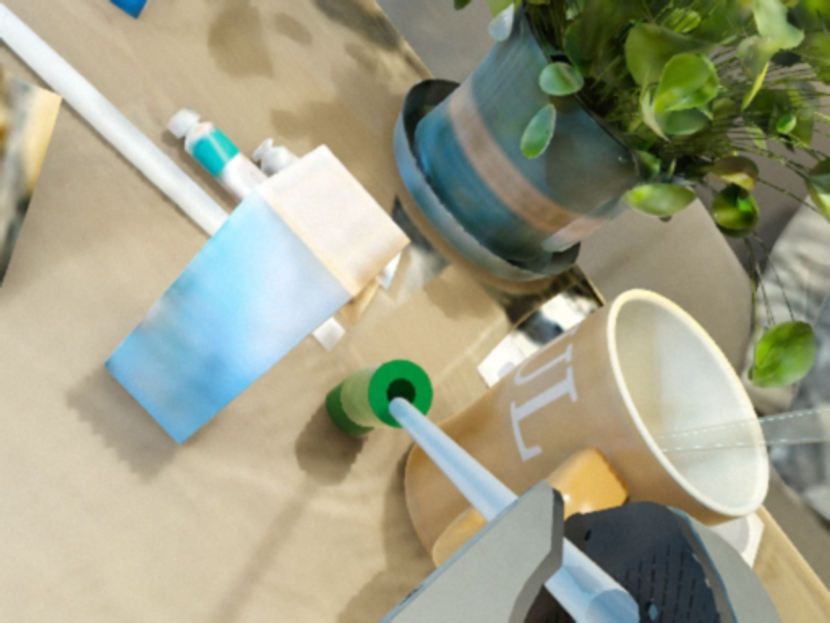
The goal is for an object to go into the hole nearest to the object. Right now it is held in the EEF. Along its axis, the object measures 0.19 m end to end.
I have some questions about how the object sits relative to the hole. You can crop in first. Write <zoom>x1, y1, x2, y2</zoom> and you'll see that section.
<zoom>330, 340, 500, 510</zoom>
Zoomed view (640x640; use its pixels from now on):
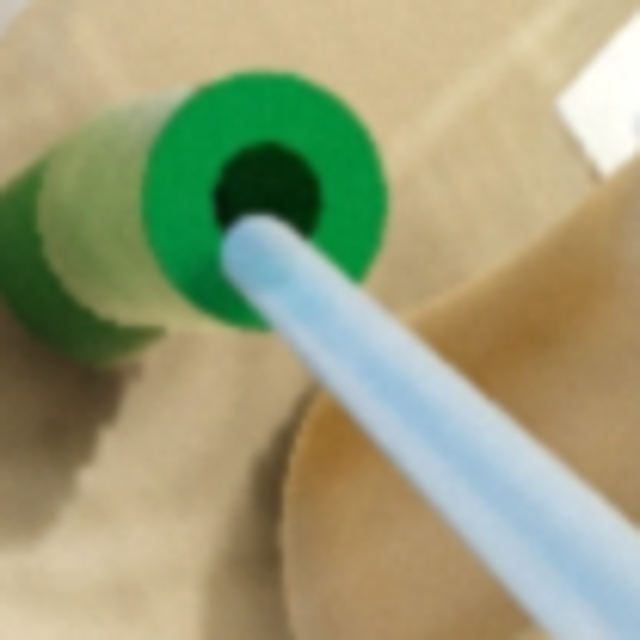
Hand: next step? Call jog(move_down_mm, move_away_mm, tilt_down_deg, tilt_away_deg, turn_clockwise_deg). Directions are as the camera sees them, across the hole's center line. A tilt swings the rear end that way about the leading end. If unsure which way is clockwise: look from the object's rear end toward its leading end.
jog(-5.4, 2.9, -9, 10, 0)
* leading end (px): [259, 254]
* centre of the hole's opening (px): [268, 200]
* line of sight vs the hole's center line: 18 degrees
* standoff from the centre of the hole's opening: 4.8 mm
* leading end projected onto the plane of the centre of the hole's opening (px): [244, 255]
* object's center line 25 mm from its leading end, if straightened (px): [344, 250]
